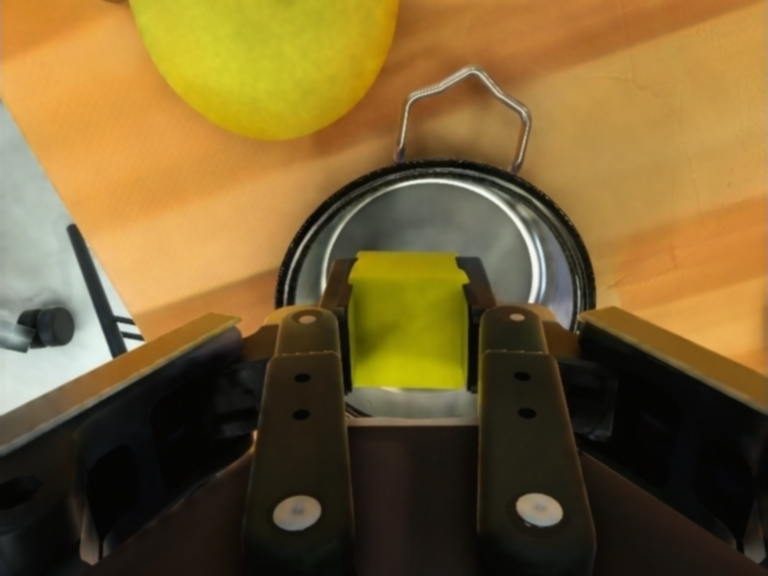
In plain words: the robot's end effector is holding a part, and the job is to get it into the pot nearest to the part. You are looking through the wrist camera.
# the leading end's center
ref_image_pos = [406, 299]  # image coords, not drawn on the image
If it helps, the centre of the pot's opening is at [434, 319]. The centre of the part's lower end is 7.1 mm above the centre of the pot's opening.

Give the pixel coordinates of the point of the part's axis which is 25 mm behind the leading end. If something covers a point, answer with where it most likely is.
[407, 329]

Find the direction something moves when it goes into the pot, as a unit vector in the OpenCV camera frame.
[0.01, -0.41, 0.91]

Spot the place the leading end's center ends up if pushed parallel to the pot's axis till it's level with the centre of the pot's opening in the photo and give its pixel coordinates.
[406, 289]

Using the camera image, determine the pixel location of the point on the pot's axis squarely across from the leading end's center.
[436, 330]

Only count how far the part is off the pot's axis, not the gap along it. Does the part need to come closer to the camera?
No.

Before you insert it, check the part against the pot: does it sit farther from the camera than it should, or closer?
Closer

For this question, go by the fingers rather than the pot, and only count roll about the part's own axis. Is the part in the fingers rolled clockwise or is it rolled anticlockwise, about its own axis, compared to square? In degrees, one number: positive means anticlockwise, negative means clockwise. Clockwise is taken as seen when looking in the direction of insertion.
-2

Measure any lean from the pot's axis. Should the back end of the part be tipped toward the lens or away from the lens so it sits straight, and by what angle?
Away from the lens, 7°

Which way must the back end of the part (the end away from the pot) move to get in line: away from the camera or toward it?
Away from the camera
